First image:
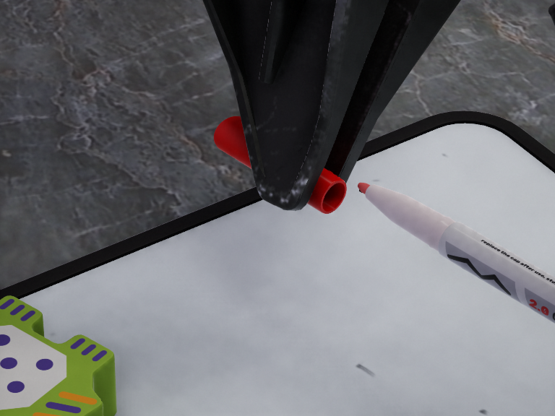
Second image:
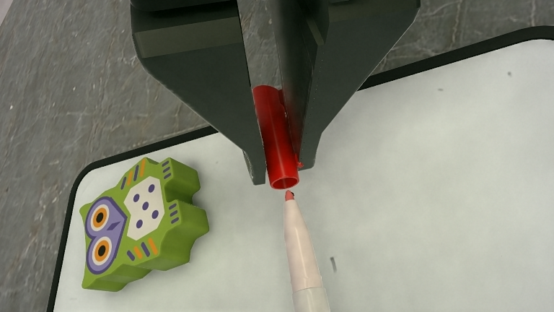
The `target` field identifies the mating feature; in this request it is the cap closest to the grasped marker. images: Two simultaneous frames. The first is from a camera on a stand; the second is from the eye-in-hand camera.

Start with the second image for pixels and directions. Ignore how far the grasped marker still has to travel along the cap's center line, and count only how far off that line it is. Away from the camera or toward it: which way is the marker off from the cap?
toward
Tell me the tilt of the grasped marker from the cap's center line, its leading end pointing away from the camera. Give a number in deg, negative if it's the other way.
1.3
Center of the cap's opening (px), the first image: [333, 197]
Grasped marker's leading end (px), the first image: [358, 184]
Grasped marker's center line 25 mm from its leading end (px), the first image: [428, 225]
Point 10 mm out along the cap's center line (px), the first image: [360, 214]
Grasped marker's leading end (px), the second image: [288, 190]
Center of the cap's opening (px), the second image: [285, 183]
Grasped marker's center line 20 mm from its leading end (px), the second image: [300, 249]
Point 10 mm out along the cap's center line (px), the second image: [290, 209]
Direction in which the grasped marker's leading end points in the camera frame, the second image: [-0.17, -0.86, 0.49]
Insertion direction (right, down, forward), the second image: [-0.18, -0.87, 0.47]
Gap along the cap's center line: 6 mm
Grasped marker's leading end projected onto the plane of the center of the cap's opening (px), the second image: [284, 174]
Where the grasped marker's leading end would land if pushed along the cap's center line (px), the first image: [343, 174]
